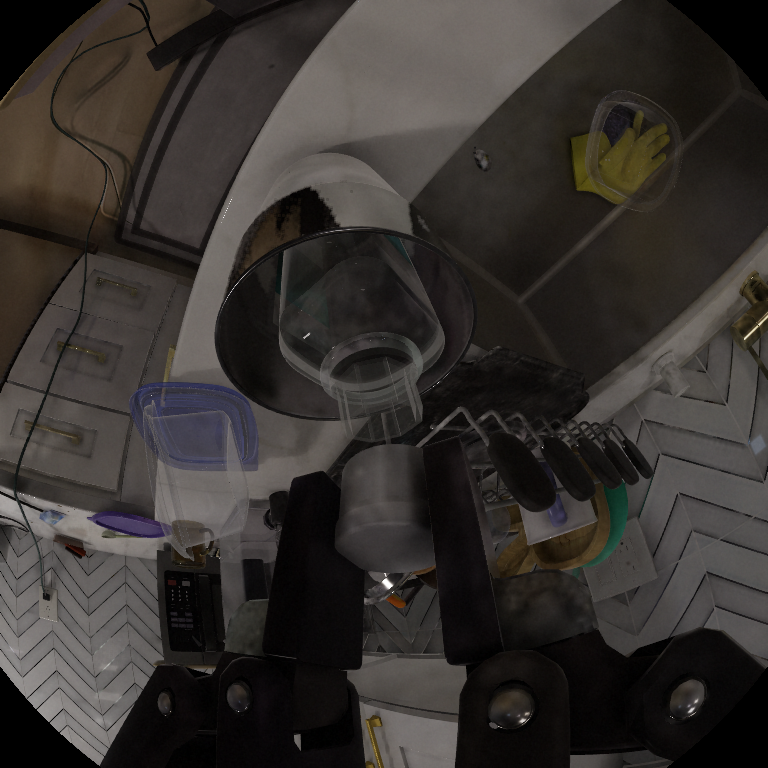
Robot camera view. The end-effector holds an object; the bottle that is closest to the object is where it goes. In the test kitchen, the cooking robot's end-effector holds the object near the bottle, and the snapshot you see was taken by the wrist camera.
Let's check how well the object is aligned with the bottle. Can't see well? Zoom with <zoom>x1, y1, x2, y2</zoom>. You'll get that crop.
<zoom>240, 340, 510, 610</zoom>
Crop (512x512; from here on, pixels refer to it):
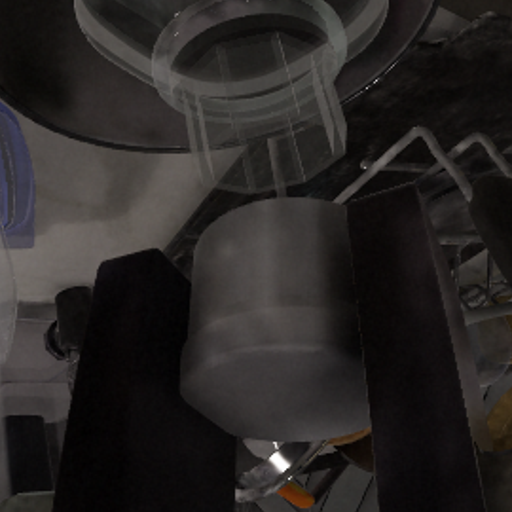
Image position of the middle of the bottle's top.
[272, 157]
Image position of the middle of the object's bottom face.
[291, 261]
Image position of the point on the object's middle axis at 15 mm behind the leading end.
[293, 372]
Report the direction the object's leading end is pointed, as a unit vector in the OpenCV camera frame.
[0.00, -0.59, 0.81]
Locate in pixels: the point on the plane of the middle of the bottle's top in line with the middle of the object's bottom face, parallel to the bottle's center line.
[276, 195]
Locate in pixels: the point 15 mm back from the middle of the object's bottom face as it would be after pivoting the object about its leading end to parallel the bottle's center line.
[318, 382]
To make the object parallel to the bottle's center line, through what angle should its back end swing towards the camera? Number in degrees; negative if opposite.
-19
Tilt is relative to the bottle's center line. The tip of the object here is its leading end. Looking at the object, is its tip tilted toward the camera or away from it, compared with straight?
away
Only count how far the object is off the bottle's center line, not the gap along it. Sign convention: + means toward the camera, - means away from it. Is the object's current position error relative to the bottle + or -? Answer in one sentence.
The error is -.
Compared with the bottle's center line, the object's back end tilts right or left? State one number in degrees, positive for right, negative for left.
-9
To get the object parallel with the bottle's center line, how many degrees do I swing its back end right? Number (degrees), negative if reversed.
9
